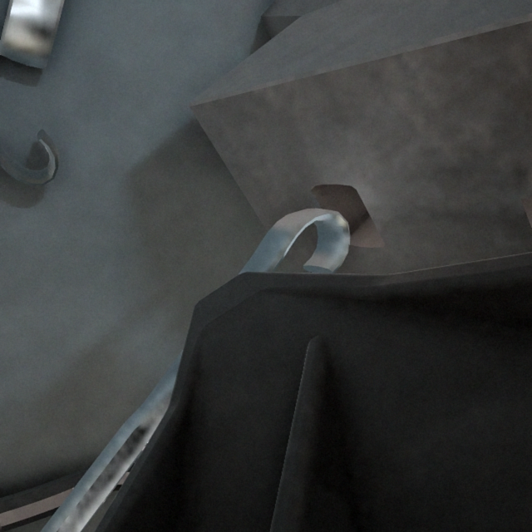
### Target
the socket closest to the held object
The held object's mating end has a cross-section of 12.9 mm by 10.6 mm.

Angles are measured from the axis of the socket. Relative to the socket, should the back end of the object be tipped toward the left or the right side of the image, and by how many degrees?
Toward the left side, 8 degrees
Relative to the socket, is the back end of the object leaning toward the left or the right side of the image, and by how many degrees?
Toward the right side, 8 degrees
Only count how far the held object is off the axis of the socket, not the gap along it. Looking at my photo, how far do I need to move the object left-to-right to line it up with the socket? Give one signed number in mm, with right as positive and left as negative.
+2.4 mm
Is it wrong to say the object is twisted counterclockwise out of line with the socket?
No
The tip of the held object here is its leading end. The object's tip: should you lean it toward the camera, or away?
away
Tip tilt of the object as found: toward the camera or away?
As found, the tip is tilted 8° toward the camera.
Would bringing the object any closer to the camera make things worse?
No
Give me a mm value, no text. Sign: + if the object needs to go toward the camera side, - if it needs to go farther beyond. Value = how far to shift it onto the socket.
3.0
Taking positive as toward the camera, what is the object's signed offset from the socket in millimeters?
-3.0 mm
